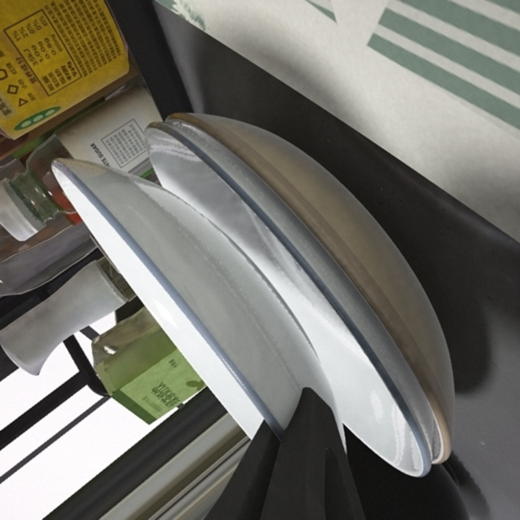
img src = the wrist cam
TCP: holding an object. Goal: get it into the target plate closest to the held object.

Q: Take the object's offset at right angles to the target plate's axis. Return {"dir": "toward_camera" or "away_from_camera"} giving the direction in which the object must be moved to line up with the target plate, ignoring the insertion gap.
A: {"dir": "away_from_camera"}
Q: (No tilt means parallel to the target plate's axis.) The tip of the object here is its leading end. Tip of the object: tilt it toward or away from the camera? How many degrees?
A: Toward, 5°
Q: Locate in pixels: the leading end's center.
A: [247, 298]
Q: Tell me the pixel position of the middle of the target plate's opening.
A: [267, 304]
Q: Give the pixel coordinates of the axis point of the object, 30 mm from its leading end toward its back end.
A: [189, 344]
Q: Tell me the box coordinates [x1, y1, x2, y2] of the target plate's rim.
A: [148, 132, 418, 471]
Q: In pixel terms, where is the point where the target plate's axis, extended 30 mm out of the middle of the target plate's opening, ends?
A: [218, 343]
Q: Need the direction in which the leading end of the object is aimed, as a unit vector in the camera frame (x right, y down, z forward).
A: [0.76, -0.59, 0.28]
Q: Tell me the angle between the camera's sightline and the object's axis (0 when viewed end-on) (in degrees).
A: 78 degrees
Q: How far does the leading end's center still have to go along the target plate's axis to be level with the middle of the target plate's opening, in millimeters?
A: 10.1 mm
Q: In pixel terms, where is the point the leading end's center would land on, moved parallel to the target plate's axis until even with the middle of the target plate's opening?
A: [266, 283]
